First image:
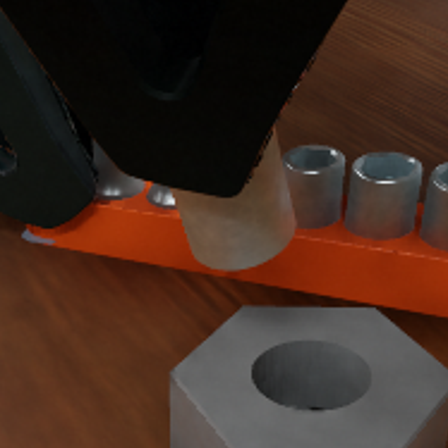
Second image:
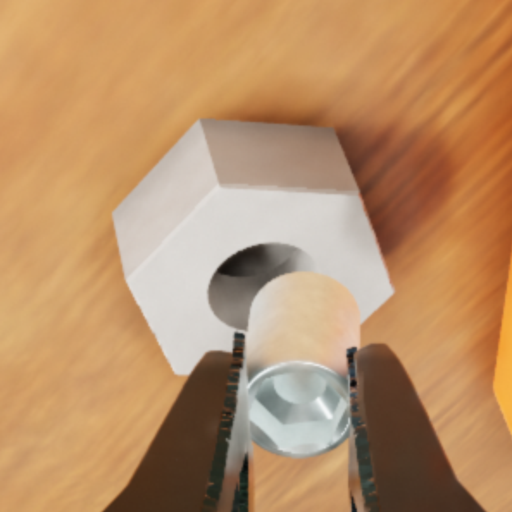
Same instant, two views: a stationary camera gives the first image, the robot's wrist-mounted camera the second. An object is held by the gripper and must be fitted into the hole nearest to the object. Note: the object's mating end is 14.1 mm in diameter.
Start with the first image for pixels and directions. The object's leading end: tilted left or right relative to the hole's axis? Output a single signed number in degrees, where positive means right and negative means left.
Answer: 12.5
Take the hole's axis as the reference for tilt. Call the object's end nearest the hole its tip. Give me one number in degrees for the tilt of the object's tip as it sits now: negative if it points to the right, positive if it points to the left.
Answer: -12.5°
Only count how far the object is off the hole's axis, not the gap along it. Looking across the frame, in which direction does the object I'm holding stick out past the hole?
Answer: To the left.
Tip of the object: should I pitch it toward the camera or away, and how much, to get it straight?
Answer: Toward, 11.1°
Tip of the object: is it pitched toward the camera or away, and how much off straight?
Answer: Away, 11.1°
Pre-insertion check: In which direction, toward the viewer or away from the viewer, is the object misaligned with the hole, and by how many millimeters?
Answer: Away from the viewer, 4.3 mm
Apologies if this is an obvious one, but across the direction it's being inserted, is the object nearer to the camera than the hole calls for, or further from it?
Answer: further
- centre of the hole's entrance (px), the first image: [310, 374]
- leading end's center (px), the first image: [243, 236]
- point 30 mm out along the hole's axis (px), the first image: [331, 176]
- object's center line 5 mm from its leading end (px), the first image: [235, 207]
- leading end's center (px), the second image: [304, 316]
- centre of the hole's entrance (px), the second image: [264, 288]
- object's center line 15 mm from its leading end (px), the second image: [301, 384]
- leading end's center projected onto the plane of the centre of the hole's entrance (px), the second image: [274, 225]
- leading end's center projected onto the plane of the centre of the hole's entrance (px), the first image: [238, 352]
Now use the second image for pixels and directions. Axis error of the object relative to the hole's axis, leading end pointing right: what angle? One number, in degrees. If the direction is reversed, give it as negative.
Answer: 11.3
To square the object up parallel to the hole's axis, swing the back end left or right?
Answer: right
